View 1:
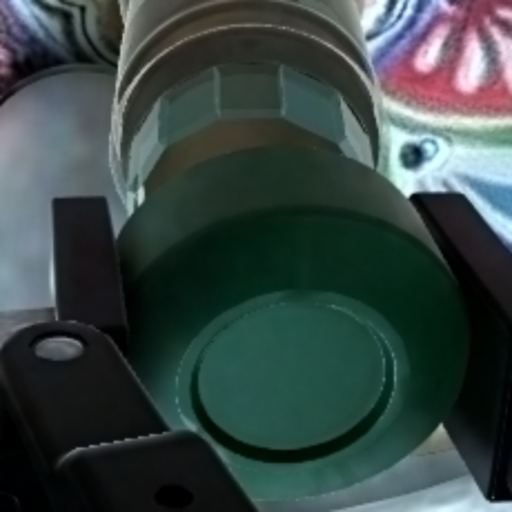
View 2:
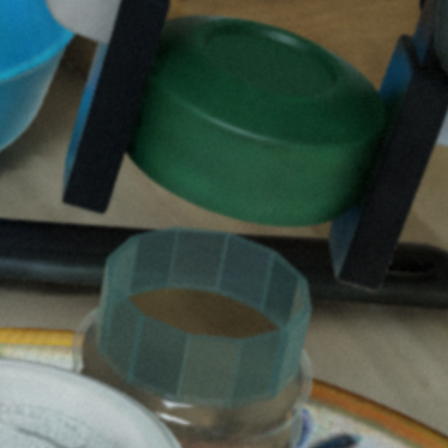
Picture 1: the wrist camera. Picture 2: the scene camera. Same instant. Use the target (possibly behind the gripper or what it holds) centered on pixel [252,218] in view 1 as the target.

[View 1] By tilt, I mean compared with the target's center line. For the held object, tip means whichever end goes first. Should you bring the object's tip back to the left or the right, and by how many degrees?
The right, 6.2°
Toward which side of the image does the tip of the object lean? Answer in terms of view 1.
Left
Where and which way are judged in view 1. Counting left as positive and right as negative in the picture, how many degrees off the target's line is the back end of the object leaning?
-6.2°
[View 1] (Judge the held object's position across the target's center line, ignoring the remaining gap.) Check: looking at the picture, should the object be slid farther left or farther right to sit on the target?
Farther left
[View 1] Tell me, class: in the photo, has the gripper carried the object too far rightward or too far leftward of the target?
It has carried it too far rightward.
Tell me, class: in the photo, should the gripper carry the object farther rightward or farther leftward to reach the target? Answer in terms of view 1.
It should carry it farther leftward.
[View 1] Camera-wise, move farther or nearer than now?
Farther
